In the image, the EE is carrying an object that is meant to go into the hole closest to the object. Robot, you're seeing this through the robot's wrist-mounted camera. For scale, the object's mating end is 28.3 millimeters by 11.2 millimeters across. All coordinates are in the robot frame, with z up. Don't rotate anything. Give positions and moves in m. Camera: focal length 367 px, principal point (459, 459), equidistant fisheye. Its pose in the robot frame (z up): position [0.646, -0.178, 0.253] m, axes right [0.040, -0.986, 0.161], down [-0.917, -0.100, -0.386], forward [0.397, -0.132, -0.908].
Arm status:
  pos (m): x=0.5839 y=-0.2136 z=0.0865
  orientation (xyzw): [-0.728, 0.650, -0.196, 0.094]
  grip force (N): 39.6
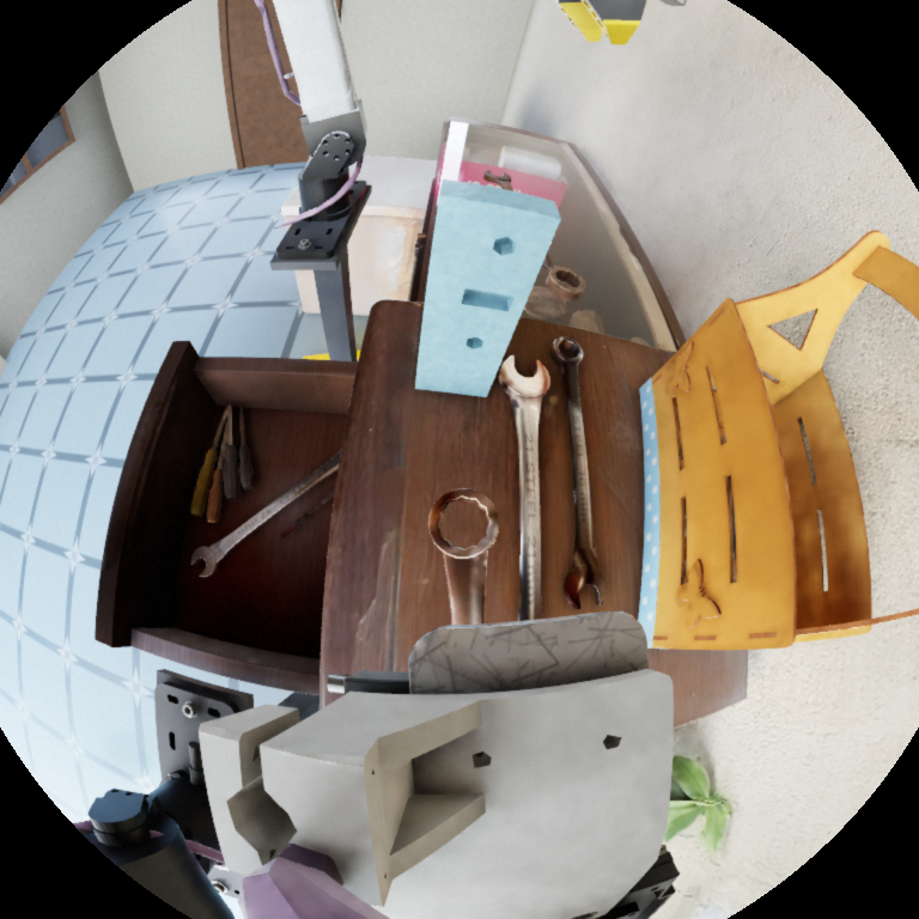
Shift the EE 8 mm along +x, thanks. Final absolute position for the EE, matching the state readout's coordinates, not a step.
x=0.5919 y=-0.2136 z=0.0865
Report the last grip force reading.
39.6 N
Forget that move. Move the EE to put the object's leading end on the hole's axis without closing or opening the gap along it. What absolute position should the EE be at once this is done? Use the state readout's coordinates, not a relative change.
x=0.5839 y=-0.2242 z=0.0884
